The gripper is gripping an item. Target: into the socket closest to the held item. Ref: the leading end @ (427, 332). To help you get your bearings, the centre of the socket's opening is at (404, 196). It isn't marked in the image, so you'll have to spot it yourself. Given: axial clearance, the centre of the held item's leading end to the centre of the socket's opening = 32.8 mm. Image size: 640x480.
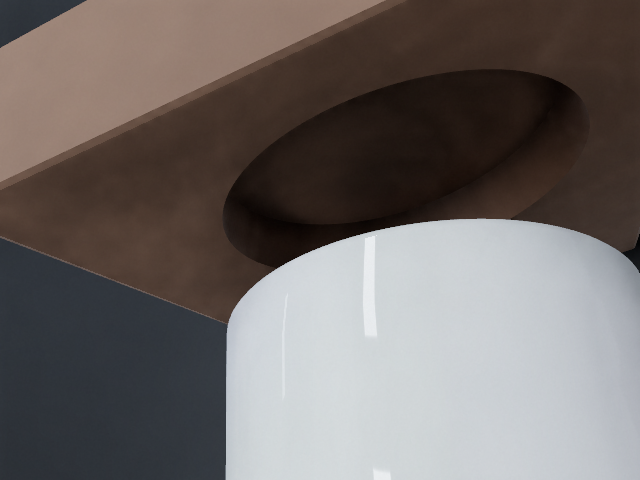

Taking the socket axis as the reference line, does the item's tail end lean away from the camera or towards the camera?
Towards
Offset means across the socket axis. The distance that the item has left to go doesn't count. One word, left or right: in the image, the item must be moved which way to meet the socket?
right
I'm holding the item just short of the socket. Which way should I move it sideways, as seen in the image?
Right.
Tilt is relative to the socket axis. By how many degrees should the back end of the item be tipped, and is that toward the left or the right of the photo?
7°, toward the right.
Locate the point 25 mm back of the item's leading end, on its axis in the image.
(445, 452)
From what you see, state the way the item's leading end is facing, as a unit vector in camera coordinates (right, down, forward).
[-0.04, -0.83, 0.56]
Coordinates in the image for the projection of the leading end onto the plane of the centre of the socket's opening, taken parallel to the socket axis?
(387, 200)
